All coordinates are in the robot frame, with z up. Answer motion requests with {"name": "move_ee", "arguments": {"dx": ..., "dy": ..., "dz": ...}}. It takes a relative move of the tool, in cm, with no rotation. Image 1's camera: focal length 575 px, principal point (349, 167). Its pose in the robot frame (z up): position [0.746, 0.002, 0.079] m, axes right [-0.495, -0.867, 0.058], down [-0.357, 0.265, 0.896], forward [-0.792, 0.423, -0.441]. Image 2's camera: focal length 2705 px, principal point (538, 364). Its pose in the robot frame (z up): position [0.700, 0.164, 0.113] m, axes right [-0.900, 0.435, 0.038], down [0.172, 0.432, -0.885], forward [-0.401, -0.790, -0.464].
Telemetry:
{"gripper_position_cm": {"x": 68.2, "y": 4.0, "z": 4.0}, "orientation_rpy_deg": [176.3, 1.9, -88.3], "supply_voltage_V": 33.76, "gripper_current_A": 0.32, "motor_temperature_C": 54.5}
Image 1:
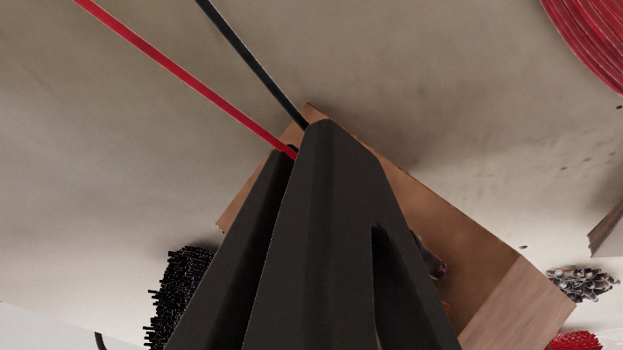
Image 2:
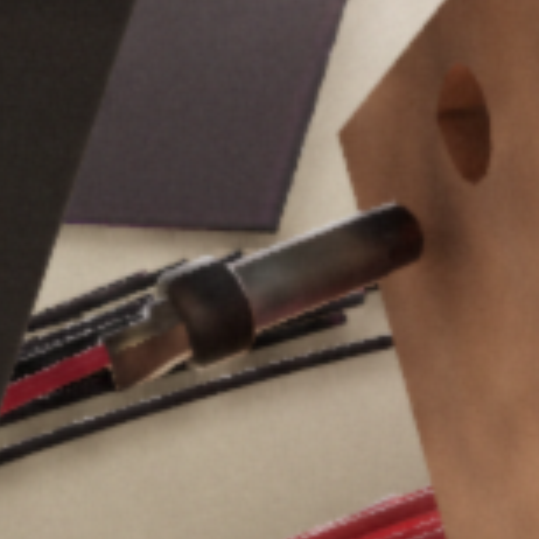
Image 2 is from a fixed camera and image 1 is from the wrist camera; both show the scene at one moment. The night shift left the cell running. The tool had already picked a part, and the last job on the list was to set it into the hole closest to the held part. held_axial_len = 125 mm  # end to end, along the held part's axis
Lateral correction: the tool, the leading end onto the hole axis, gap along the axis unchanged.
{"name": "move_ee", "arguments": {"dx": 0.0, "dy": 0.3, "dz": 0.7}}
